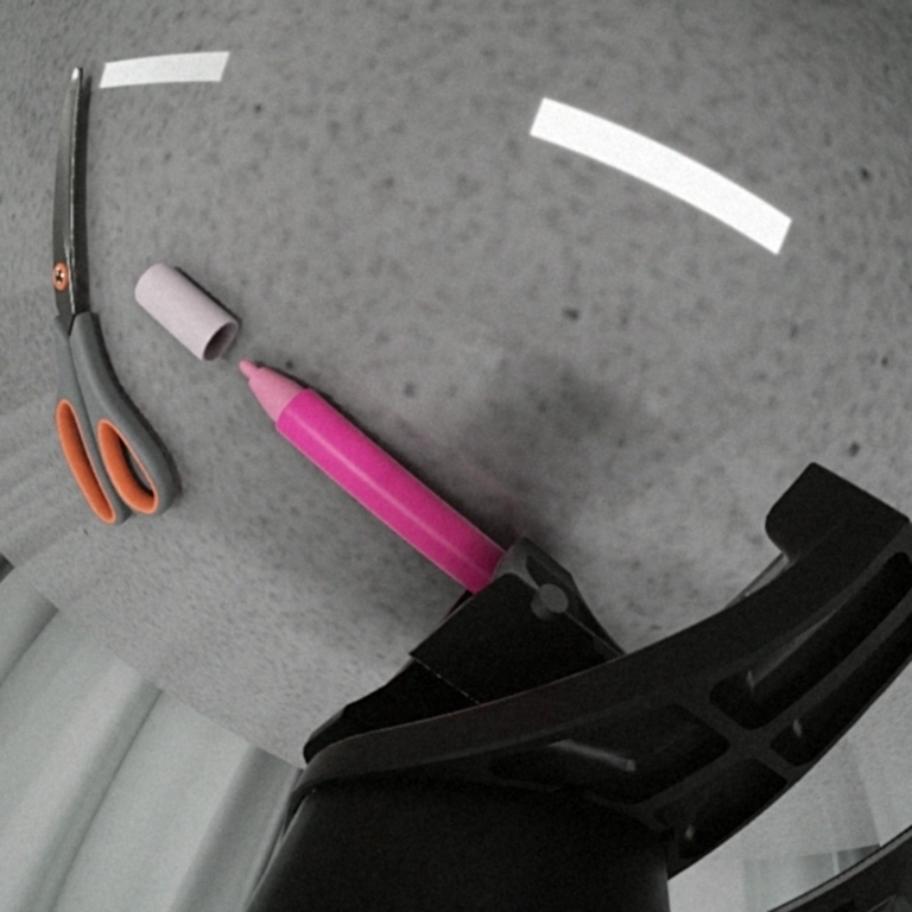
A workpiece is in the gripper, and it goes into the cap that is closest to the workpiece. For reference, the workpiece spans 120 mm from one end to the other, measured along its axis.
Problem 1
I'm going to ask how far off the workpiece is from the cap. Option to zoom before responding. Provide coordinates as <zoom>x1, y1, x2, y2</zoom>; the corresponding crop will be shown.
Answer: <zoom>180, 300, 320, 440</zoom>
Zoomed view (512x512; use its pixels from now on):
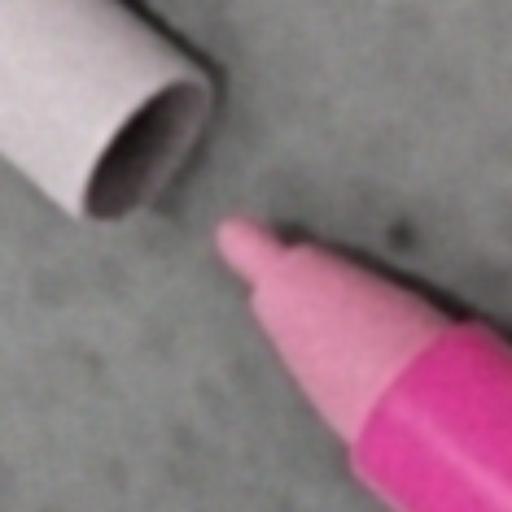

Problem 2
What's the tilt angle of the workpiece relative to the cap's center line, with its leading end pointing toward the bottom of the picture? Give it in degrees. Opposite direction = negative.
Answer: -2

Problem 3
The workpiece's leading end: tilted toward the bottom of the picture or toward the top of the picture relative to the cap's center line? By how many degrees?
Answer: 2 degrees up
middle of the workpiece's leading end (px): (228, 228)
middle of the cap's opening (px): (146, 151)
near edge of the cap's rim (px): (119, 128)
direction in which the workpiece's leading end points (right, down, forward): [-0.77, -0.64, -0.05]
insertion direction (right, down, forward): [-0.77, -0.62, -0.13]
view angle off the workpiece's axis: 65 degrees
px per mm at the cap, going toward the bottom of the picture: 11.9
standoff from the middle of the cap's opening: 9.9 mm
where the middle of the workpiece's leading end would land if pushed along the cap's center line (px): (148, 160)
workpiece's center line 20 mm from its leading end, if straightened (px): (402, 372)
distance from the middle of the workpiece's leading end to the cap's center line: 1.7 mm
